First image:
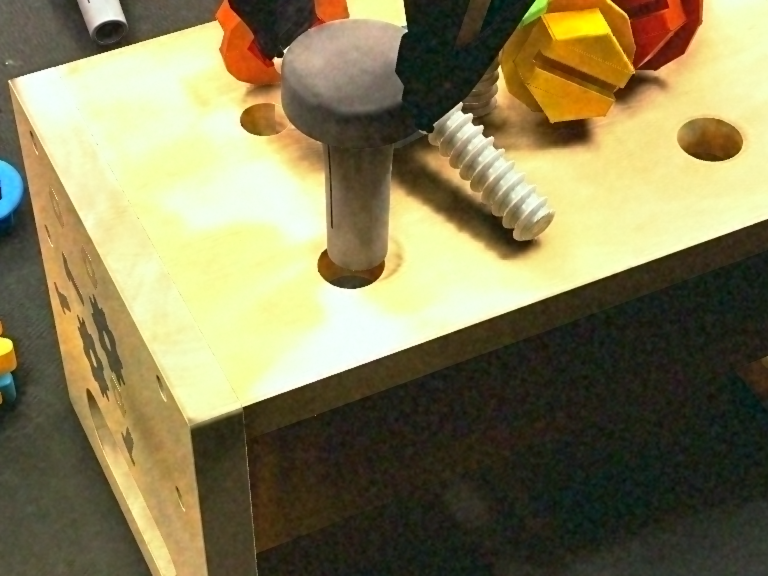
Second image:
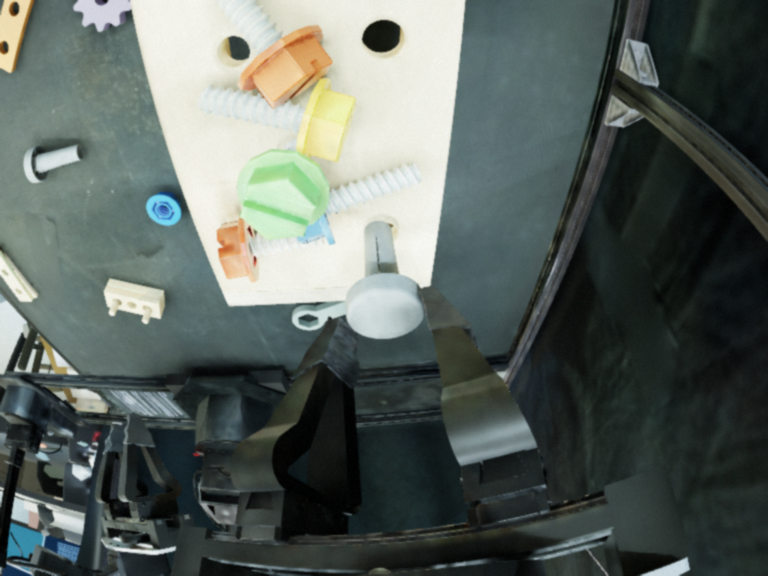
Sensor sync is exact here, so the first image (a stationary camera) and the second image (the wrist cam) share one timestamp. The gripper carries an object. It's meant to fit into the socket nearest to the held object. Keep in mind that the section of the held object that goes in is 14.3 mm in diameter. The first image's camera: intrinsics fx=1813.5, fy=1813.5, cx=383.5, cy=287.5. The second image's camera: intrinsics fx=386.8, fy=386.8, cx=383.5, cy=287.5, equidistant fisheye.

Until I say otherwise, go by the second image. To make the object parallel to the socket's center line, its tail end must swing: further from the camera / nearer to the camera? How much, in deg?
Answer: 1° further

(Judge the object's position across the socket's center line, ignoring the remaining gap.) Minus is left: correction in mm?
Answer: 2.7 mm

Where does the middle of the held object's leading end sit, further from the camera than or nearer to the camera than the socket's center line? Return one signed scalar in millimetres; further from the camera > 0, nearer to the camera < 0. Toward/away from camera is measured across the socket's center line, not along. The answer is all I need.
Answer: -3.3

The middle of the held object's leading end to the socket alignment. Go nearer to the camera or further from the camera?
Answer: further

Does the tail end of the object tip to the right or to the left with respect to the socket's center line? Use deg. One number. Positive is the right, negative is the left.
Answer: 0
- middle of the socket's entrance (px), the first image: (351, 264)
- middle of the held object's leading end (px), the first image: (357, 249)
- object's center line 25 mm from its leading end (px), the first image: (357, 169)
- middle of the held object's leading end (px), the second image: (377, 231)
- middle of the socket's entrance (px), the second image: (383, 234)
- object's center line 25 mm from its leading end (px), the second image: (381, 265)
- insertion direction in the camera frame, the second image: [-0.08, -0.75, 0.66]
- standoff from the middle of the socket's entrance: 0.7 mm
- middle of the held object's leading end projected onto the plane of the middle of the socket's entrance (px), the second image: (377, 230)
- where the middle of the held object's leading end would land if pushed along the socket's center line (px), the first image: (357, 252)

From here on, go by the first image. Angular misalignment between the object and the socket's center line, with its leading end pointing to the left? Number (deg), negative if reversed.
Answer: 1

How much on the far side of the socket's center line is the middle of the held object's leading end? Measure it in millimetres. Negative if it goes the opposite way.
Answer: 4.0
